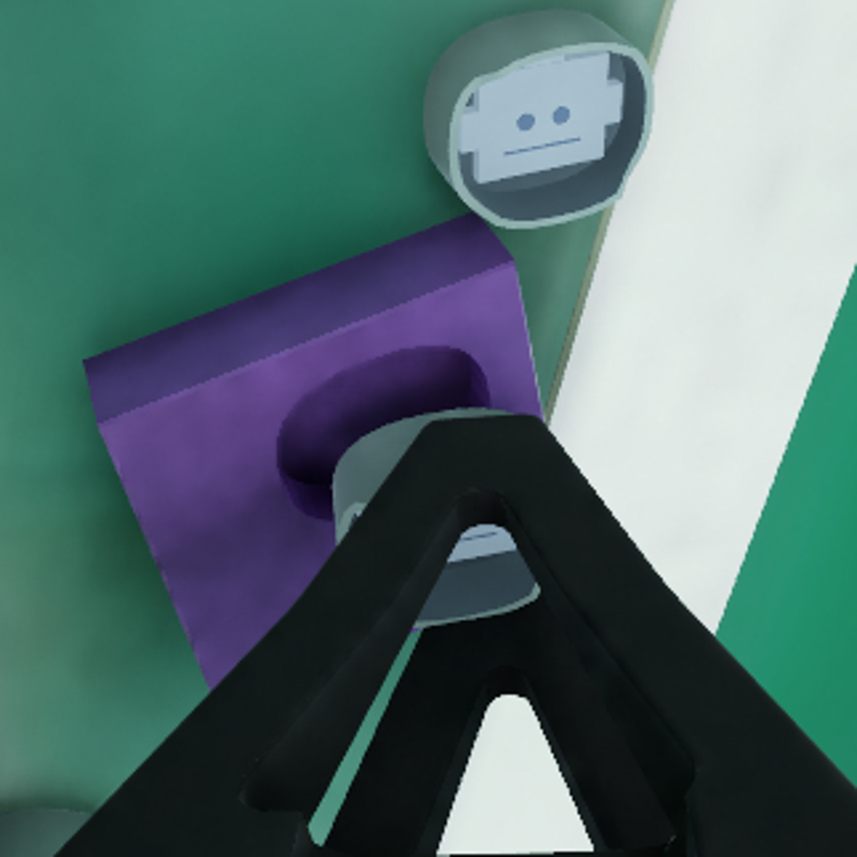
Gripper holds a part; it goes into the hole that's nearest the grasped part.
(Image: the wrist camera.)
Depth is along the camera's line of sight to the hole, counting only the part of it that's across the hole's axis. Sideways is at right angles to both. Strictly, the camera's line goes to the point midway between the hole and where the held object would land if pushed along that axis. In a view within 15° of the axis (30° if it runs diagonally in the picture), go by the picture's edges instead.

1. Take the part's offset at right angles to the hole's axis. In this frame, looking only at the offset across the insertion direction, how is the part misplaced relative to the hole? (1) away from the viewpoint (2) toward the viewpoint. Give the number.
1
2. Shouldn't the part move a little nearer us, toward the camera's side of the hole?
Yes
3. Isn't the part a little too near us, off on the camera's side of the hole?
No
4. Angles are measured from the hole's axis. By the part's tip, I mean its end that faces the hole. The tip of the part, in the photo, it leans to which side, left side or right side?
right
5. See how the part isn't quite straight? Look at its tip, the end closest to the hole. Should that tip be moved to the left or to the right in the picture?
Left
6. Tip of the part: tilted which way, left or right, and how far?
13.6° to the right
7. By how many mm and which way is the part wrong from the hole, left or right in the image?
3.5 mm right
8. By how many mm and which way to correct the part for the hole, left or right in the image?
3.5 mm left
